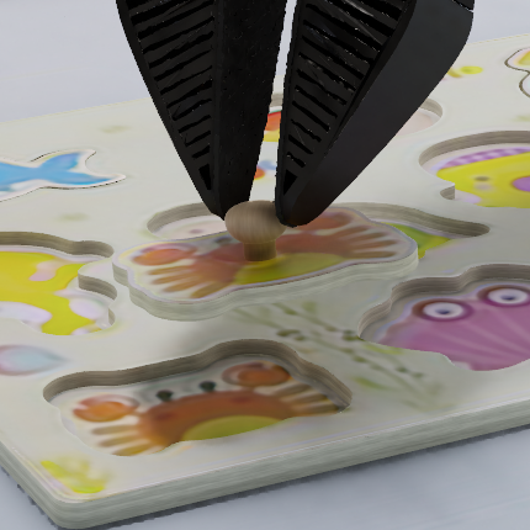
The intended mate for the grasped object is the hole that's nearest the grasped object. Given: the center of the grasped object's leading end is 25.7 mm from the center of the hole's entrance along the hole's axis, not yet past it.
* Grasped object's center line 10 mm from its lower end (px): (258, 223)
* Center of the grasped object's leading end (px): (262, 269)

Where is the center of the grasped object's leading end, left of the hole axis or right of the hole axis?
Right

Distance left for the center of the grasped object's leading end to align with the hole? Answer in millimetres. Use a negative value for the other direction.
15
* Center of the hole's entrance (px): (195, 394)
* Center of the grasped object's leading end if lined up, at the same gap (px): (191, 280)

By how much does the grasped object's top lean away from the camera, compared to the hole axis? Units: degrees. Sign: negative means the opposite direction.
3

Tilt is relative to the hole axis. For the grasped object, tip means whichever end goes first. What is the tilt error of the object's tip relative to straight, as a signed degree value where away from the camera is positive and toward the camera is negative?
-3°

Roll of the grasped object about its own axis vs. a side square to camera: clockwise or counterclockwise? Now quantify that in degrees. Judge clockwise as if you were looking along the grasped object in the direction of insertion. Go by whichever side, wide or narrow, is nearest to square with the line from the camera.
20° counterclockwise

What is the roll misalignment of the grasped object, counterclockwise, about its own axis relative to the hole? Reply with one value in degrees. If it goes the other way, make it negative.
-3

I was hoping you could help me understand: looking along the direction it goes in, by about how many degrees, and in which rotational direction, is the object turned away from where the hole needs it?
3° clockwise
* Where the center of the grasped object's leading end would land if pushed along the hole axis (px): (264, 382)
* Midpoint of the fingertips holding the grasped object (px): (258, 220)

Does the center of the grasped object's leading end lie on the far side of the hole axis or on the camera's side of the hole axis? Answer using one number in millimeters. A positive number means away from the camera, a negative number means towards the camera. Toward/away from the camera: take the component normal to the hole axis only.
5

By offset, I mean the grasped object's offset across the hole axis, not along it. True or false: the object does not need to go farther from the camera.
True

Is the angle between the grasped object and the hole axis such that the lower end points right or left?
Right

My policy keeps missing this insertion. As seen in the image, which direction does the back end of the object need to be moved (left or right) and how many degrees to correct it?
Right, 4 degrees
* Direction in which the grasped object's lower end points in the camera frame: [0.10, 0.94, 0.33]
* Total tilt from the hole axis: 5°
